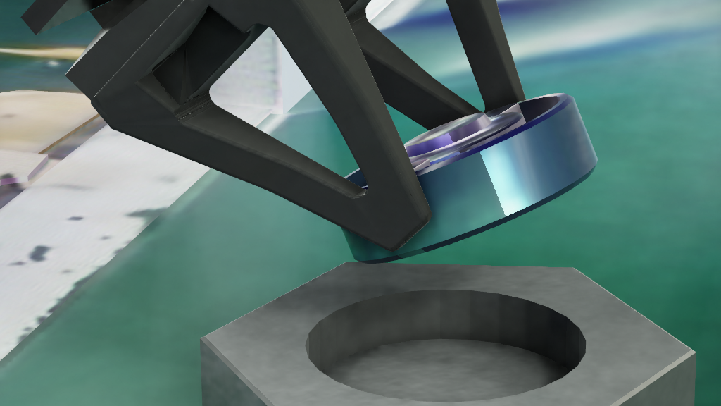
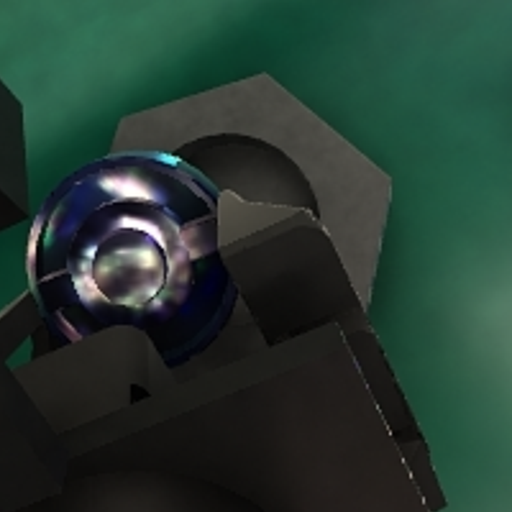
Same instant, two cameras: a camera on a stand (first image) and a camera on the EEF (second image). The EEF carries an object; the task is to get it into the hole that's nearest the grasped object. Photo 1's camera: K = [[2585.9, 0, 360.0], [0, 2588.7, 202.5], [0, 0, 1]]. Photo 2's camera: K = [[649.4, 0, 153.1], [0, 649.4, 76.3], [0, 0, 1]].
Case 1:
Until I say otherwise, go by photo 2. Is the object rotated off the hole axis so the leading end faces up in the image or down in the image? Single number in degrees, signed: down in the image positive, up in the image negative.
-23
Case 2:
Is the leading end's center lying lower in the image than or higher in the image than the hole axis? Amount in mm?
Lower, 11 mm
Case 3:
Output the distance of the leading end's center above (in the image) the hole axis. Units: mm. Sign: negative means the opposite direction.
-11
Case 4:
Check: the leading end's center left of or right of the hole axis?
Left
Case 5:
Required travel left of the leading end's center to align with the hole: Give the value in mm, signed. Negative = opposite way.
-22
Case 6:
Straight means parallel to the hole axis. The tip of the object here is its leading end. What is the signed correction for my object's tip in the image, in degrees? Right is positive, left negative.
7°
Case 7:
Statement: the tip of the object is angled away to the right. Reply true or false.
false
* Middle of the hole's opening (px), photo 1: (445, 343)
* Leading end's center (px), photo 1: (477, 213)
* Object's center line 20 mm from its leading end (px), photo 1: (447, 139)
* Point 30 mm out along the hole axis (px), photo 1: (445, 227)
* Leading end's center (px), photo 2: (141, 249)
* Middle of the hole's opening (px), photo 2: (222, 224)
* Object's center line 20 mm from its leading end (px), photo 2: (129, 266)
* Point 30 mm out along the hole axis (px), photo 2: (203, 206)
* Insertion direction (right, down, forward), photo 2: [0.30, 0.39, 0.87]
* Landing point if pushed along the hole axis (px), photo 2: (163, 260)
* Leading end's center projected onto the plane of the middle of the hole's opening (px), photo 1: (477, 304)
